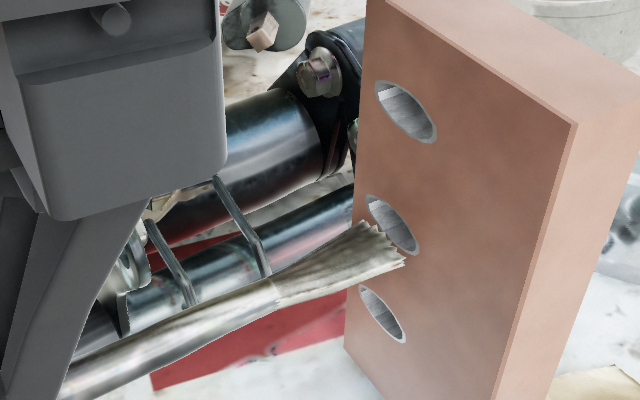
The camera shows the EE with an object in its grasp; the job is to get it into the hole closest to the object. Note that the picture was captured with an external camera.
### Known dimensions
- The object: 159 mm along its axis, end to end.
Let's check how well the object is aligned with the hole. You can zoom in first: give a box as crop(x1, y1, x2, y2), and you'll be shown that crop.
crop(120, 30, 490, 400)
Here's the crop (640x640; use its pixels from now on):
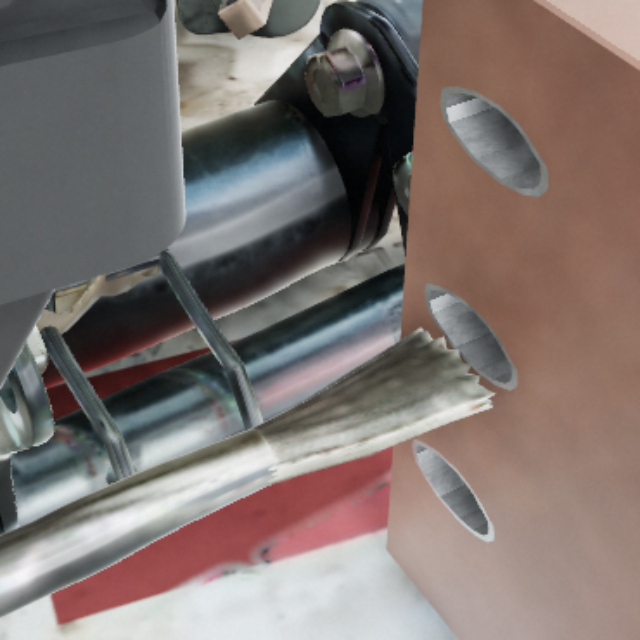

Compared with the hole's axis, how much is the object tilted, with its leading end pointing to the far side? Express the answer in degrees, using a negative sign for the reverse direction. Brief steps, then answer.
If it were straight, the object would be seen about 62° from end-on
It's seen about 63° from end-on
Its tail end leans 63 - 62 = 1° to the far side, so its leading end points to the near side
Final answer: -1

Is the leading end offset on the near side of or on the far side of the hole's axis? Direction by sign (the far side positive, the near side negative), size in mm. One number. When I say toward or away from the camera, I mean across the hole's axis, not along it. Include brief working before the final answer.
Leading end at (460, 365), hole at (469, 334)
Gap along the axis ≈ 1.9 mm
Pushed straight in, it lands at (471, 360)
Its miss has a component of 8.3 px to the far side
Scale that way ≈ 3.57 px/mm
Offset = 8.3 / 3.57 = 2.3 mm
Final answer: +2.3

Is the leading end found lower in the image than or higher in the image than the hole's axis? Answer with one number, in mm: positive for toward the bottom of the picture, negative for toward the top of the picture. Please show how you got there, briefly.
Leading end at (460, 365), hole at (469, 334)
Gap along the axis ≈ 1.9 mm
Pushed straight in, it lands at (471, 360)
Its miss has a component of 24.4 px toward the bottom of the picture
Scale that way ≈ 7.41 px/mm
Offset = 24.4 / 7.41 = 3.3 mm
Final answer: +3.3

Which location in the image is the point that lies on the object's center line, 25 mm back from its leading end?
(300, 435)

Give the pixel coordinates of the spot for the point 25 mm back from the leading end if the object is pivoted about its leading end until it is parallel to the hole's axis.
(301, 435)
